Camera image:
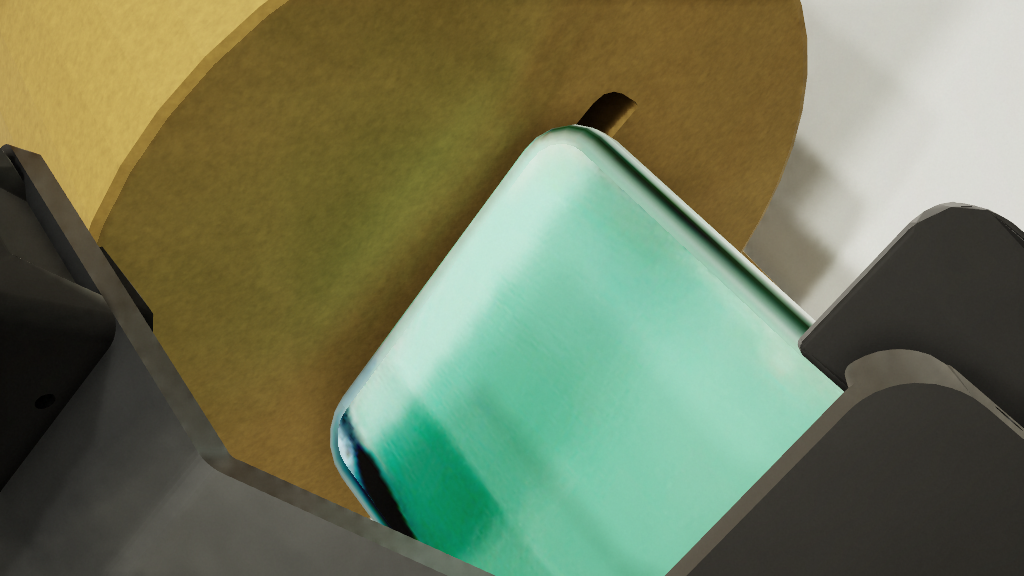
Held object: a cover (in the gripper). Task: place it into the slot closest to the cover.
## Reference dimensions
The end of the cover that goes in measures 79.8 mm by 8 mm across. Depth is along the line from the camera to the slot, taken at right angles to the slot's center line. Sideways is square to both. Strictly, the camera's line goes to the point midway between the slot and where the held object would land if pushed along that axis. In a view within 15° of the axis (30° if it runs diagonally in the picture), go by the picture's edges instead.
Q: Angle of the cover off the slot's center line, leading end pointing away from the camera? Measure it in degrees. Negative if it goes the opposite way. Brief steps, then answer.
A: Leading end at [436, 278]
50 mm back along its center line: [613, 478]
If it were straight, that would be at [586, 486]
The difference has a component of 12.1 px away from the camera
At about 2.62 px/mm, that's 12.1 / 2.62 = 4.6 mm
Its rear end leans asin(4.6 / 50) = 5° that way, so its leading end points towards the camera
Answer: -5
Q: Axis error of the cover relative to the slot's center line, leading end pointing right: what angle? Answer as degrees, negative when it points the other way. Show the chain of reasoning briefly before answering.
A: Leading end at [436, 278]
50 mm back along its center line: [613, 478]
If it were straight, that would be at [586, 486]
The difference has a component of 26.6 px right
At about 6.33 px/mm, that's 26.6 / 6.33 = 4.2 mm
Its rear end leans asin(4.2 / 50) = 5° that way, so its leading end points left
Answer: -5
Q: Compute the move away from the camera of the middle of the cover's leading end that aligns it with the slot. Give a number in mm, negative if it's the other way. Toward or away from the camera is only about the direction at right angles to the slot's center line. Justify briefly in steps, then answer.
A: Leading end at [436, 278], slot at [485, 262]
Gap along the axis ≈ 4.7 mm
Pushed straight in, it lands at [424, 261]
Its miss has a component of 36.7 px towards the camera
Scale that way ≈ 3.22 px/mm
Offset = 36.7 / 3.22 = 11.4 mm
Answer: 11.4
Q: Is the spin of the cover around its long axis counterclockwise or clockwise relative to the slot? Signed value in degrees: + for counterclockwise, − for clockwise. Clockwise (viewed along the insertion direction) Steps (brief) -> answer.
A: Across its leading end, its midline runs from [335, 415] to [547, 127]
Matched to the slot, that would run from [332, 415] to [550, 128]
So it's rolled about 1° counterclockwise
Answer: 1
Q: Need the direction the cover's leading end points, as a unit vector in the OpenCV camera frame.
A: [-0.60, -0.64, 0.48]
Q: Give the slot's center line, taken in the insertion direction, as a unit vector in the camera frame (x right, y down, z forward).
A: [-0.50, -0.65, 0.56]
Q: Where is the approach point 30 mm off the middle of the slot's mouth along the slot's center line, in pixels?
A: [568, 371]
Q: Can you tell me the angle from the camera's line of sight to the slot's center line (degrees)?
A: 54°
